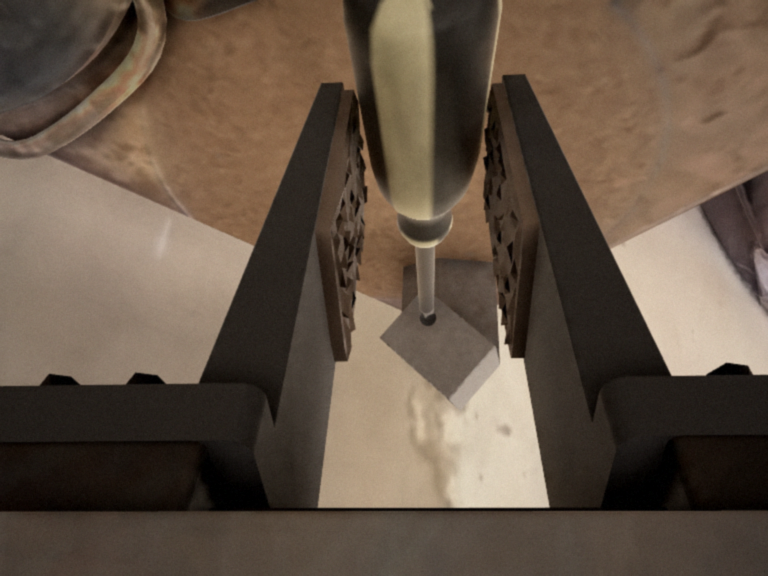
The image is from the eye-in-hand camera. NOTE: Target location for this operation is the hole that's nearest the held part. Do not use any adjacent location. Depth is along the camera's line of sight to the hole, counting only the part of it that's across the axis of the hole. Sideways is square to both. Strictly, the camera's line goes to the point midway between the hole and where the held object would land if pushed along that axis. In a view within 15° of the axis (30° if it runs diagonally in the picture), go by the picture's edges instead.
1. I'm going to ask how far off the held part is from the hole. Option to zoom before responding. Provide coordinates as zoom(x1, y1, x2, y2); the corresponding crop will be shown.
zoom(380, 270, 480, 370)
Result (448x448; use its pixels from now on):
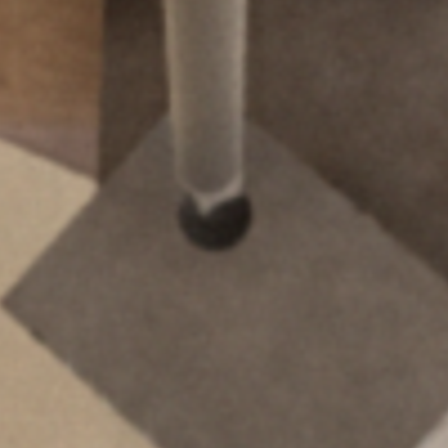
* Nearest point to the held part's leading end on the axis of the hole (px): [204, 197]
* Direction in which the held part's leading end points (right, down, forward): [0.07, 0.27, 0.96]
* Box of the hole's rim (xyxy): [177, 178, 252, 251]
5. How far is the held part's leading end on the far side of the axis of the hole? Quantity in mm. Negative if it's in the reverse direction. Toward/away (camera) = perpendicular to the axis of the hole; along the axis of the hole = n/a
-0.5
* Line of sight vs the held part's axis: 14 degrees
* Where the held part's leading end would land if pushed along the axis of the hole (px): [220, 219]
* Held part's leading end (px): [209, 201]
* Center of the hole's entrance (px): [215, 215]
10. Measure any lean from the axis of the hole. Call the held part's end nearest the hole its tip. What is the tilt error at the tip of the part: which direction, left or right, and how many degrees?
Left, 7°
